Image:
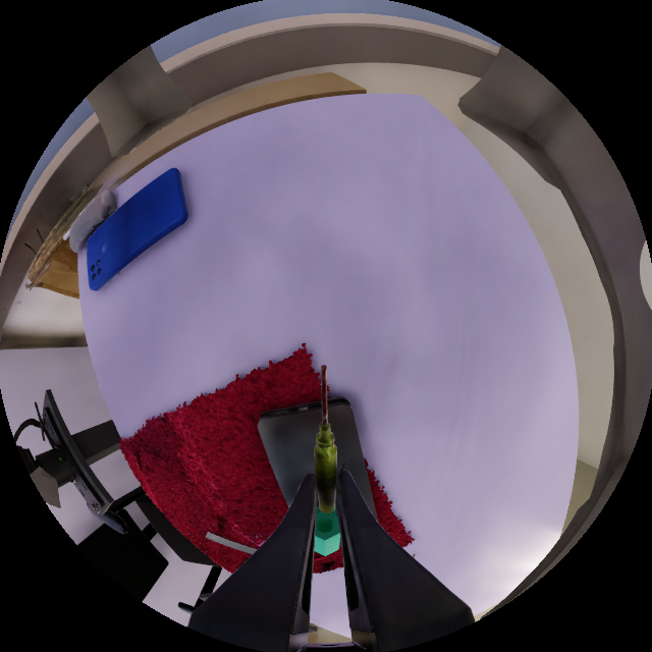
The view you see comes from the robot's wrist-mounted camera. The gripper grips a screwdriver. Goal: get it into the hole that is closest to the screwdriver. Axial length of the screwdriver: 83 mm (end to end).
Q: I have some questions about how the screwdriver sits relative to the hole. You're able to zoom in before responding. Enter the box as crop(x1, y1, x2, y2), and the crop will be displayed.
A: crop(280, 450, 390, 560)
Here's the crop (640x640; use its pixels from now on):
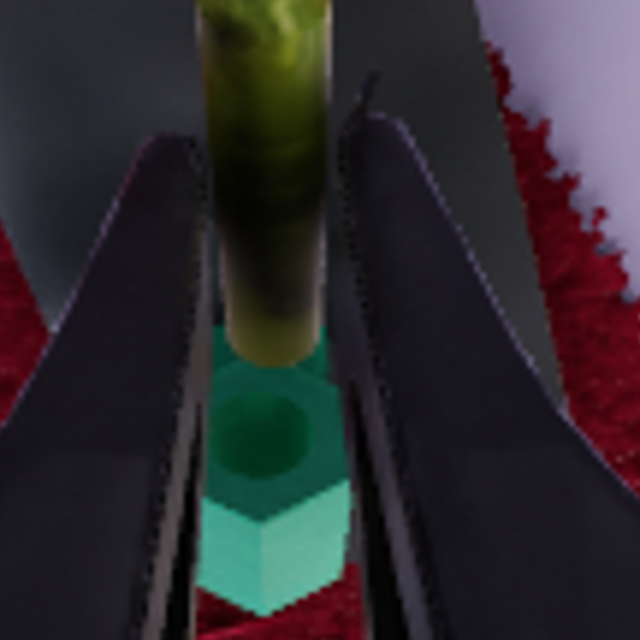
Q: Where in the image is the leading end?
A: [274, 334]
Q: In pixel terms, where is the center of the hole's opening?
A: [258, 435]
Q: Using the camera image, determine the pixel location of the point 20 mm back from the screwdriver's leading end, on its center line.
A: [270, 218]
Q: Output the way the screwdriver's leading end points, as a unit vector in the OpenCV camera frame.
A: [0.02, 0.96, 0.27]
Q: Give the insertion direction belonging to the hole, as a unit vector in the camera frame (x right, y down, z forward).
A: [0.01, 0.94, 0.33]
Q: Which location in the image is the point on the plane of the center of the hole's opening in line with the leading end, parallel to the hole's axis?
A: [274, 417]
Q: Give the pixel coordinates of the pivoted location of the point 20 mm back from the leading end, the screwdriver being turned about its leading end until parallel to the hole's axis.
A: [273, 231]
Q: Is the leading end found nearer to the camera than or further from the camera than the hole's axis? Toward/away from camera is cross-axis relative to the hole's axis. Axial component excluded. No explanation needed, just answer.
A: Further
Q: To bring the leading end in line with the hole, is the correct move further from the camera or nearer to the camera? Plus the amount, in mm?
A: 2 mm nearer
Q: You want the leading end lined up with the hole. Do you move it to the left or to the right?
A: Left
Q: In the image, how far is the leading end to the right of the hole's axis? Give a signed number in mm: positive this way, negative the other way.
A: 2
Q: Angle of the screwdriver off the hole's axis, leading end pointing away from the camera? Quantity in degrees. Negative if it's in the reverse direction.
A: -4
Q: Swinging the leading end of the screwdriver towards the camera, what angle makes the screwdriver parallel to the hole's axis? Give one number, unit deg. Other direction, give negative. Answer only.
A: -4
